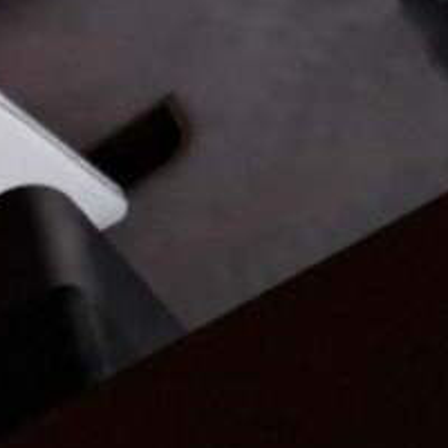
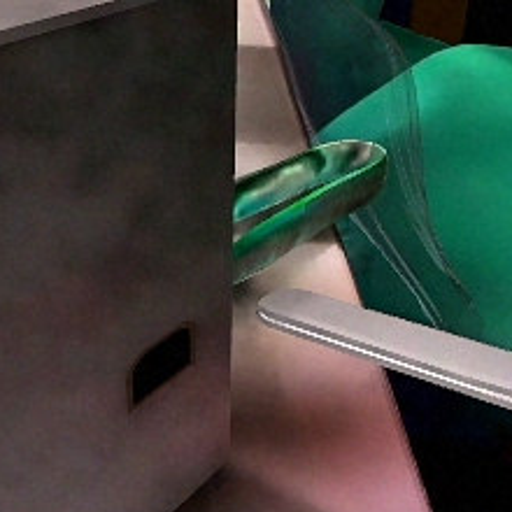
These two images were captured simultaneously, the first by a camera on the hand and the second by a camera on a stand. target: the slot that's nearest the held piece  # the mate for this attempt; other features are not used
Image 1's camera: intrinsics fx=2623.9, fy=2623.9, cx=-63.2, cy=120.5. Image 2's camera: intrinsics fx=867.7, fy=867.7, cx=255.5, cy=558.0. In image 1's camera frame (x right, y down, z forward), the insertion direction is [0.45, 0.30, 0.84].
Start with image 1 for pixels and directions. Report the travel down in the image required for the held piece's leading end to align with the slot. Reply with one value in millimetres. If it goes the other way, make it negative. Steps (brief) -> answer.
Leading end at [96, 221], slot at [128, 156]
Gap along the axis ≈ 12.8 mm
Pushed straight in, it lands at [148, 256]
Its miss has a component of 102.4 px down in the image
Scale that way ≈ 9.57 px/mm
Offset = 102.4 / 9.57 = 10.7 mm
Final answer: -10.7

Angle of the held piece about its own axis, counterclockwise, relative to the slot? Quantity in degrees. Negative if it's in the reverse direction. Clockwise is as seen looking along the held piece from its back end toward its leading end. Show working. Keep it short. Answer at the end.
Across its leading end, its midline runs from [62, 239] to [130, 204]
Matched to the slot, that would run from [64, 242] to [128, 200]
So it's rolled about 6° clockwise
Final answer: -6

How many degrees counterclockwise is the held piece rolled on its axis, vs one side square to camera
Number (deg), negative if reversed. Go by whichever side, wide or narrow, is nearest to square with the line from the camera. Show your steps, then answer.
Across its leading end, its midline runs from [62, 239] to [130, 204]
Square to the camera, that would run from [74, 254] to [117, 188]
So it's rolled about 33° clockwise
Final answer: -33
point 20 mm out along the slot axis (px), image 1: [45, 95]
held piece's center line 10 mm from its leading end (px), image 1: [54, 194]
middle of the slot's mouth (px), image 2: [162, 363]
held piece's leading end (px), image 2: [270, 301]
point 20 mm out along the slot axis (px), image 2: [308, 416]
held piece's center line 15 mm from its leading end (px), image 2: [396, 338]
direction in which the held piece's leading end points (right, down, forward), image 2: [-0.85, -0.36, 0.38]
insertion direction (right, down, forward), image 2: [-0.86, -0.38, 0.35]
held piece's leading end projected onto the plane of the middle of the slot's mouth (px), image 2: [174, 271]

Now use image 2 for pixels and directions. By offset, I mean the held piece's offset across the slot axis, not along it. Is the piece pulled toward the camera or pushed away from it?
pulled
